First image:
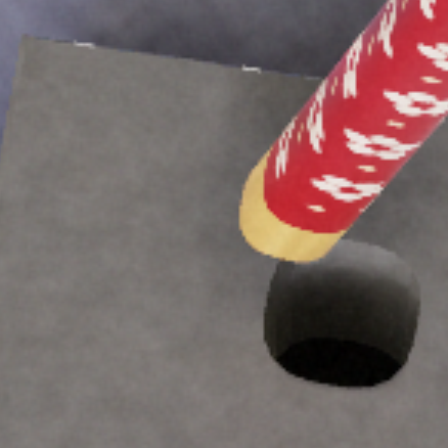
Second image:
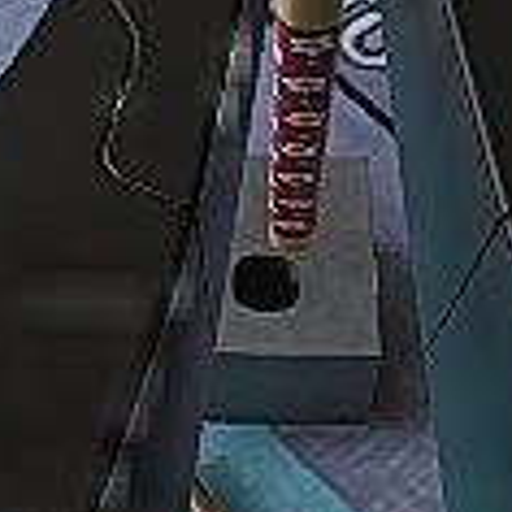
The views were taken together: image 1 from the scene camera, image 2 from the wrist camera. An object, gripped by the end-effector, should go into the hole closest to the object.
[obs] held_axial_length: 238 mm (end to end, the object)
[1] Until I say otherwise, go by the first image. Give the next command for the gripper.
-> Tilt the object's rear end 12° left and 2° away from the camera, pivoting on its bottom. Shift the object 4 mm right and 5 mm toward the camera. Then guide it straight in.
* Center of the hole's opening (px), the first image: (341, 312)
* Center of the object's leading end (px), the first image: (287, 215)
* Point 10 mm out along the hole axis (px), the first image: (344, 271)
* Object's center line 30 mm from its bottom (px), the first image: (381, 102)
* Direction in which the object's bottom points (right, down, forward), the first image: [-0.24, 0.31, 0.92]
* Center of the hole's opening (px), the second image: (265, 282)
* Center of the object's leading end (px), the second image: (292, 233)
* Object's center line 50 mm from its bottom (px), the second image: (301, 119)
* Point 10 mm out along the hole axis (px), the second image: (267, 254)
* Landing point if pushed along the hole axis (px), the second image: (290, 258)
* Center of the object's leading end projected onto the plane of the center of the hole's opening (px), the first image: (285, 252)
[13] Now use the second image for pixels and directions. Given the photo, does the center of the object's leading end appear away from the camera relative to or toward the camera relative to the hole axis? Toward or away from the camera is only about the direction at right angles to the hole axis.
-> Away
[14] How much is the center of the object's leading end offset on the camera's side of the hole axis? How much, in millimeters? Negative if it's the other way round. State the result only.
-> -5
